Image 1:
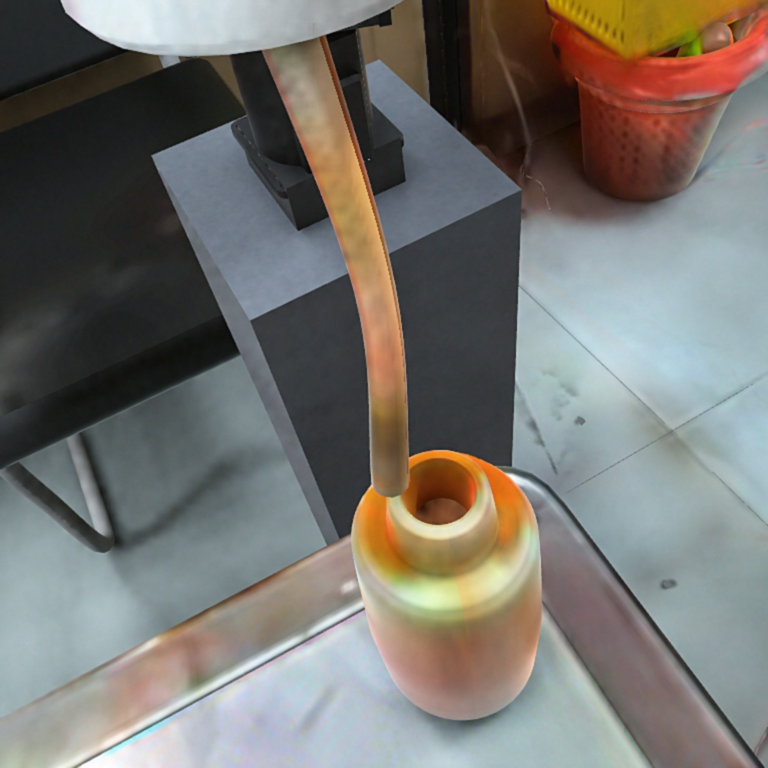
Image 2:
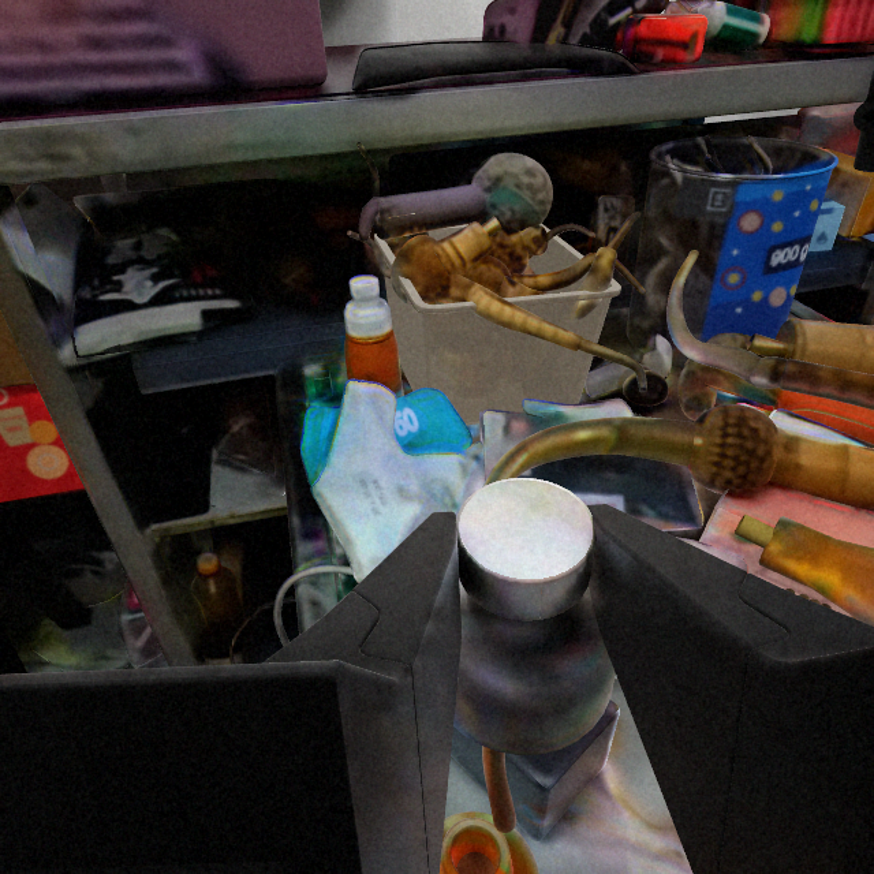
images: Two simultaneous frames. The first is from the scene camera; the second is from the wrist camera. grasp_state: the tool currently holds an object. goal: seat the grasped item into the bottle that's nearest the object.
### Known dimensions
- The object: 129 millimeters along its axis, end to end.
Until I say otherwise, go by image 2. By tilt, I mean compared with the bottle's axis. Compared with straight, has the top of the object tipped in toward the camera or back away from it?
It has tipped 5 degrees in toward the camera.
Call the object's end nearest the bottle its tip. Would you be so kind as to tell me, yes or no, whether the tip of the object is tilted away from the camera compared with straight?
Yes
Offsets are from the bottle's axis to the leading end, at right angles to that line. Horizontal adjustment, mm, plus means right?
-8.4 mm
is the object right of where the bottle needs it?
yes
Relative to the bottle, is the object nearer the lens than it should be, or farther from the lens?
Farther
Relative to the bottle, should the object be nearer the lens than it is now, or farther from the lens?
Nearer
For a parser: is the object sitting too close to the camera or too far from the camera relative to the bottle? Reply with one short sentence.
It is too far from the camera.
